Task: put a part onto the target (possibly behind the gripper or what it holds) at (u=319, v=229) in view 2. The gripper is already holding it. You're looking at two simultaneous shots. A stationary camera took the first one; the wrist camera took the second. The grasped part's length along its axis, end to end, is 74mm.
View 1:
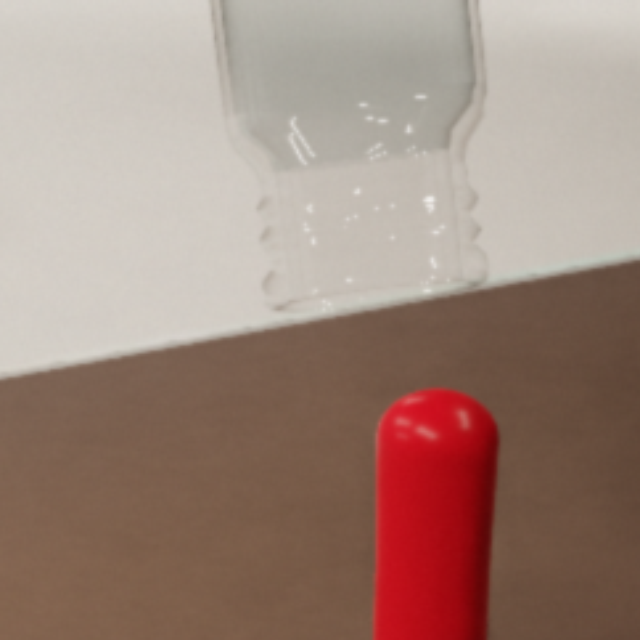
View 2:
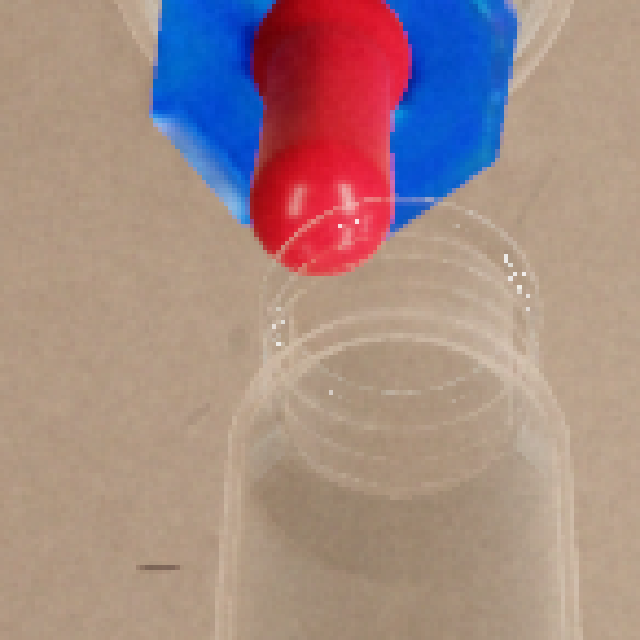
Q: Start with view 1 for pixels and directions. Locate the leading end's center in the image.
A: (376, 297)
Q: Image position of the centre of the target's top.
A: (439, 393)
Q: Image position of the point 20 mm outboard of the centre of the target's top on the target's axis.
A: (446, 207)
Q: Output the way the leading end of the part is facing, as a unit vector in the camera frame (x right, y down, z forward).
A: [0.14, 0.98, 0.13]
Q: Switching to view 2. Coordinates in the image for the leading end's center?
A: (400, 303)
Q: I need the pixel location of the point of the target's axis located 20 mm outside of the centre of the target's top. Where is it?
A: (312, 329)
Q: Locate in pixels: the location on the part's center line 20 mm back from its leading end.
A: (398, 465)
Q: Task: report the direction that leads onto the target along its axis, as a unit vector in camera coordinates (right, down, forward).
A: [0.02, -0.51, 0.86]
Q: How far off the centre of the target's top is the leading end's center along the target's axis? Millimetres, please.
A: 11 mm
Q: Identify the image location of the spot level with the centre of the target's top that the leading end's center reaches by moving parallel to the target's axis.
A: (400, 248)
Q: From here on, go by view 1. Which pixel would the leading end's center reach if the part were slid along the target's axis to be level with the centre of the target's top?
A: (373, 400)
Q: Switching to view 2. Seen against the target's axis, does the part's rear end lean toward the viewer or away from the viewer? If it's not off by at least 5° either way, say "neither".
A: away
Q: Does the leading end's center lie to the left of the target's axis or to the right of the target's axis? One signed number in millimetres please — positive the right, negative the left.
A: 7
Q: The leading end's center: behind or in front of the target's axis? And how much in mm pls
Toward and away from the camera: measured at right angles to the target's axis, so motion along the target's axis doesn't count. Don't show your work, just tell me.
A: 2 mm behind
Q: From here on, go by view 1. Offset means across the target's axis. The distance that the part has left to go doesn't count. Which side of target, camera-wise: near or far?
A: Near.
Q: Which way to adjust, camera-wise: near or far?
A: Far.
